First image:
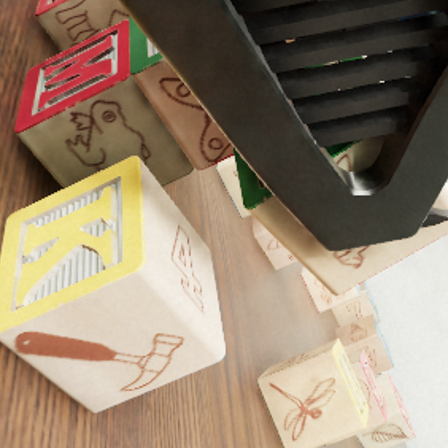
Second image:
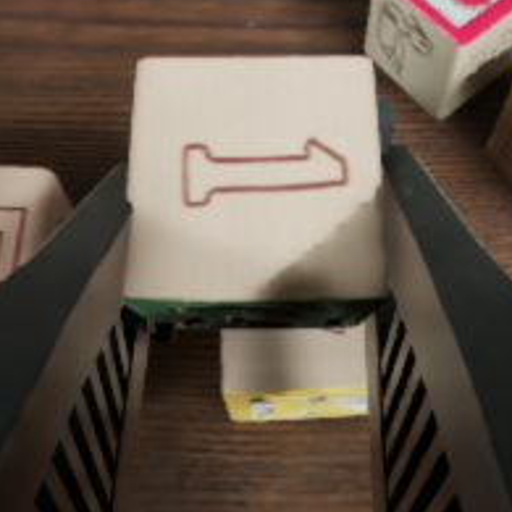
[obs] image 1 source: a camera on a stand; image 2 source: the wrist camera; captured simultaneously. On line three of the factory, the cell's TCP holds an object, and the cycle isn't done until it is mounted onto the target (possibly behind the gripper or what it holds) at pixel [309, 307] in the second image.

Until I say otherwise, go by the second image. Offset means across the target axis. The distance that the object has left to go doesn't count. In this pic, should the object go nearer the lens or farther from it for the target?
Nearer
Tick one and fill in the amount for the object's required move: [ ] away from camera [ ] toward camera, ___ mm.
Toward camera, 5.8 mm
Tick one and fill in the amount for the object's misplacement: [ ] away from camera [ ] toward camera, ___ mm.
Away from camera, 5.8 mm
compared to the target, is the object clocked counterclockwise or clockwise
clockwise
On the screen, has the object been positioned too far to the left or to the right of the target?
It has been positioned too far to the left.
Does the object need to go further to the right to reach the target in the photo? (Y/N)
Y
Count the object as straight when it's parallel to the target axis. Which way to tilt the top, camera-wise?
Away from the camera.
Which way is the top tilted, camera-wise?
Toward the camera.
